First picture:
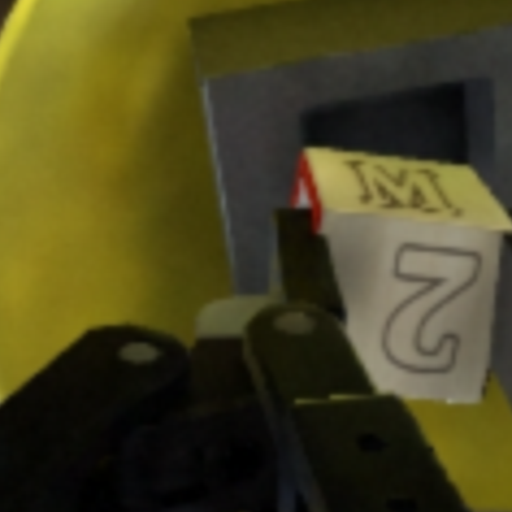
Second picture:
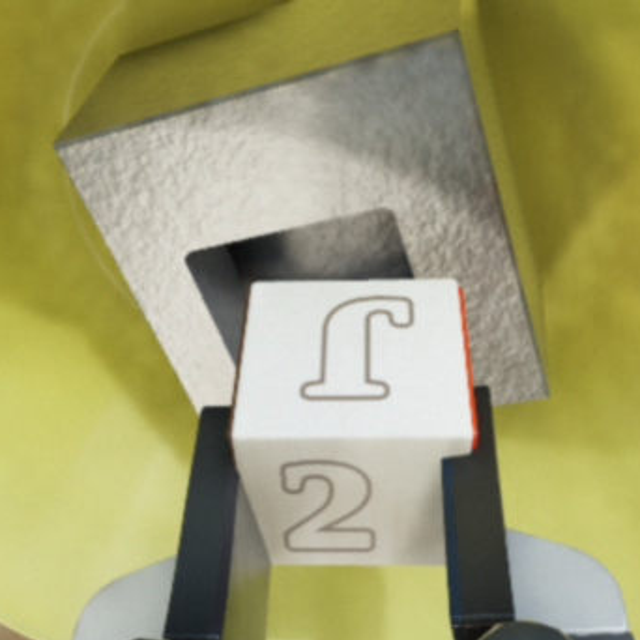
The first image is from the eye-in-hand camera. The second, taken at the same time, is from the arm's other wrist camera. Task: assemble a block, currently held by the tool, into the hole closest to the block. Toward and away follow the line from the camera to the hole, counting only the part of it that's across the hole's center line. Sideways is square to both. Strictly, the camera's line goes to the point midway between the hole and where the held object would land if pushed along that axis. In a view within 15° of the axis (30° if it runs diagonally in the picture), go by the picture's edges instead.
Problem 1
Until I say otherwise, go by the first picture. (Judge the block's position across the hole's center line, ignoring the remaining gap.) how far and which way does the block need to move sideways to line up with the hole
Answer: 9.8 mm right
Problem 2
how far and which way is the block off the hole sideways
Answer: 9.8 mm left
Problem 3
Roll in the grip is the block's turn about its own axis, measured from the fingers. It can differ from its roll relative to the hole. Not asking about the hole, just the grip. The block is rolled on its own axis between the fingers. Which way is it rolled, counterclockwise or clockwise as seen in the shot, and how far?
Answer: Clockwise, 7°
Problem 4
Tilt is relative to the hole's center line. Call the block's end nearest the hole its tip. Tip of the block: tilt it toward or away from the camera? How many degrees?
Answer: Toward, 8°
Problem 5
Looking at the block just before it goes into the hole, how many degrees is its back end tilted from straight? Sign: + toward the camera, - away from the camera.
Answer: +8°
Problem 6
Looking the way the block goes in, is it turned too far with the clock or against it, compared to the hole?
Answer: With it
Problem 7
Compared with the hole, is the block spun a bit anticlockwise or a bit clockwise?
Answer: clockwise
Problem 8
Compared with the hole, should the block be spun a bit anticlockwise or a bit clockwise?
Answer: anticlockwise
